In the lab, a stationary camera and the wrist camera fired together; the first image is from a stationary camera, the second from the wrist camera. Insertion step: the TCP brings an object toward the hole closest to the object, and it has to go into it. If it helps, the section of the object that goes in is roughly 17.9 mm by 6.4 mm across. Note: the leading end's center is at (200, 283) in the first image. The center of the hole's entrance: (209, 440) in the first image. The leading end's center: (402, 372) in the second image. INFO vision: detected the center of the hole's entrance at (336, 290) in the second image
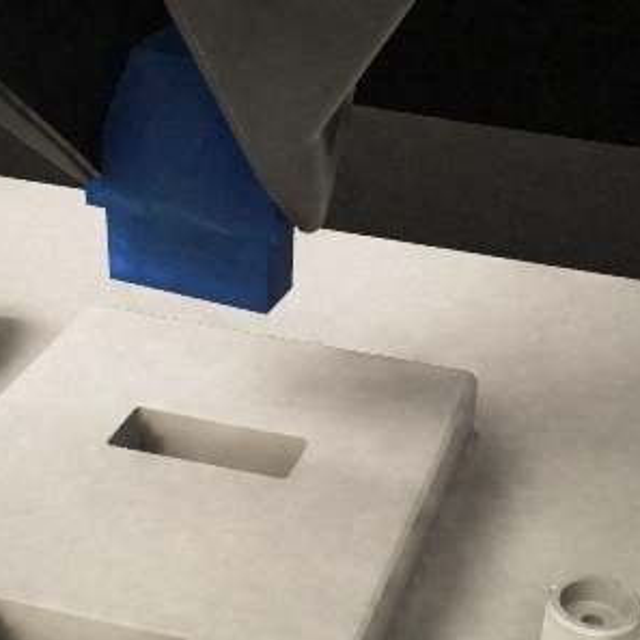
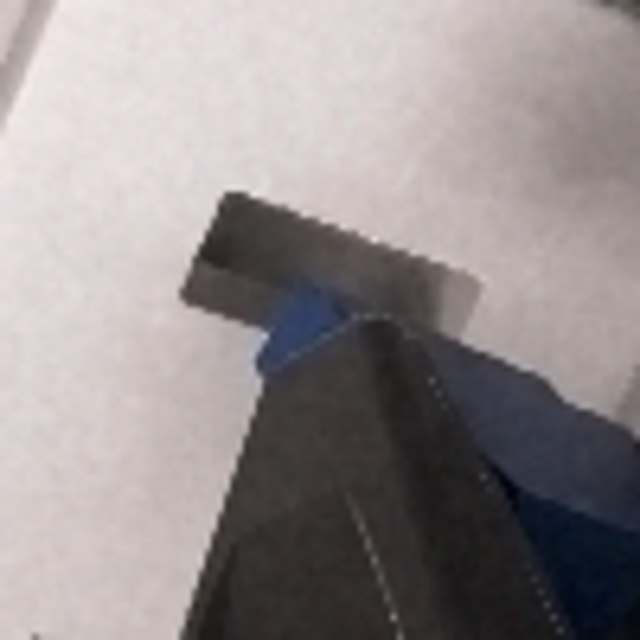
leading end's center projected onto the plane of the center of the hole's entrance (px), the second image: (328, 269)
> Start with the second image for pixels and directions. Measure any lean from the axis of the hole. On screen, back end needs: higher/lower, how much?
Higher, 2°
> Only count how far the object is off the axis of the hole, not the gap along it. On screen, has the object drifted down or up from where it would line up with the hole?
Up
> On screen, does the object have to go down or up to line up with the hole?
Down
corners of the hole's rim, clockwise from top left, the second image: (225, 187), (489, 280), (441, 386), (177, 300)
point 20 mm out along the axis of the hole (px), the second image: (420, 407)
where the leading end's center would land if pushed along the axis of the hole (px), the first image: (203, 432)
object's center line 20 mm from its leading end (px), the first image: (198, 97)
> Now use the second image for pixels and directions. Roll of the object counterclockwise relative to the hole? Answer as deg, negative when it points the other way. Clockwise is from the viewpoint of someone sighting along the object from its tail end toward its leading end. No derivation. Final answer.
-5
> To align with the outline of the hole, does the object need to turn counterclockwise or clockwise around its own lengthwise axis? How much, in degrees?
counterclockwise, 5°
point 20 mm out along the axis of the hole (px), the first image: (207, 273)
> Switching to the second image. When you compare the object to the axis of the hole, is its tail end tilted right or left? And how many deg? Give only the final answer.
0°
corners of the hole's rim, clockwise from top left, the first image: (136, 404), (311, 437), (287, 478), (105, 443)
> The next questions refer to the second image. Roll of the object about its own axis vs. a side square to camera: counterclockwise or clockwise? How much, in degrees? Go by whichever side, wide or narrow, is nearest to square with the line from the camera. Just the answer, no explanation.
counterclockwise, 30°
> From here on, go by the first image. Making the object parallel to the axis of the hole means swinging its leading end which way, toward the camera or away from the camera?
toward
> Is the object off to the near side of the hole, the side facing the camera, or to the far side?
far
